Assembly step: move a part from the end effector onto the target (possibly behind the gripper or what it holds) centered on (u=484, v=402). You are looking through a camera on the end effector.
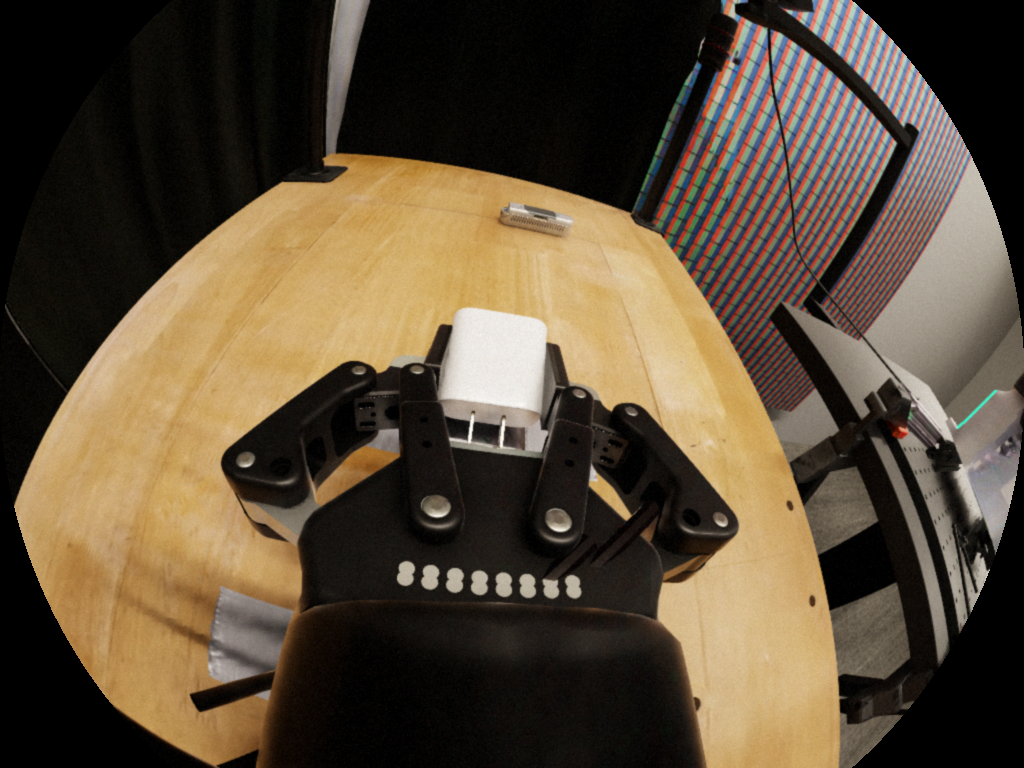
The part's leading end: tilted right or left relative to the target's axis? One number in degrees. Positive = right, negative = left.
0
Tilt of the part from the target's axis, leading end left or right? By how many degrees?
0°
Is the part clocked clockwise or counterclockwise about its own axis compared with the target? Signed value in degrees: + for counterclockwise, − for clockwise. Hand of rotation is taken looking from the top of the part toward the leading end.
-1
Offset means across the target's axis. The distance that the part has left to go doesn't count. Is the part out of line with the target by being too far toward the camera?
No
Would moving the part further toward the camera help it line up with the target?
Yes
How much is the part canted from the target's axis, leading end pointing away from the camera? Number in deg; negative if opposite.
20
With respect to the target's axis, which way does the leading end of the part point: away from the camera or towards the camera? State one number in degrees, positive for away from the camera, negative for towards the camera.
20
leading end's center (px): (490, 381)
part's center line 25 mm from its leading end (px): (497, 358)
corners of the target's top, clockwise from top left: (451, 360), (523, 373), (523, 449), (437, 436)
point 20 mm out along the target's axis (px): (492, 374)
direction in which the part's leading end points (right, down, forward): [-0.16, 0.36, 0.92]
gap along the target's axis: 11.4 mm
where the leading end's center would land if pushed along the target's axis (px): (486, 396)
